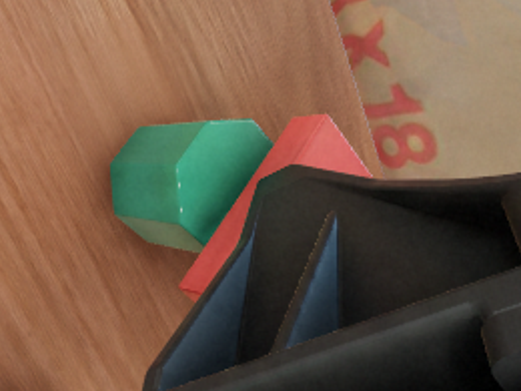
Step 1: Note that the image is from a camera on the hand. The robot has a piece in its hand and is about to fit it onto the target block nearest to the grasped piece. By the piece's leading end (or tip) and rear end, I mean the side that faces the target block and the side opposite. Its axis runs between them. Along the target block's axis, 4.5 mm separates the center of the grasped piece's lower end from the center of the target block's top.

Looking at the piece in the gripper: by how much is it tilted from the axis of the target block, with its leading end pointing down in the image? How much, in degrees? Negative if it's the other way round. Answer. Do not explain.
1

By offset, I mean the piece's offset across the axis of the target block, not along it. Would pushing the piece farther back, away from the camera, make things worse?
Yes

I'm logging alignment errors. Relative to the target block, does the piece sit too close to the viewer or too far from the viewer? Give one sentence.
It sits too far from the viewer.

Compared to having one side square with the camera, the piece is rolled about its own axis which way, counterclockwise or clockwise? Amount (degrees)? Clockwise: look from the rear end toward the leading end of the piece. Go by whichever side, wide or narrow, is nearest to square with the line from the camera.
Clockwise, 33 degrees

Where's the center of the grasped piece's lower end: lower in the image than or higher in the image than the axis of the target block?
Lower

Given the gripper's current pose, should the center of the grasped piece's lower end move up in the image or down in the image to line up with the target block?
Up
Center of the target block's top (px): (235, 186)
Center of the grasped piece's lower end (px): (268, 226)
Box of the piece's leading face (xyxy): [175, 115, 340, 345]
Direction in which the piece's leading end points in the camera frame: [-0.66, 0.00, 0.75]
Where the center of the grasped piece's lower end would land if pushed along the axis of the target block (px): (257, 225)
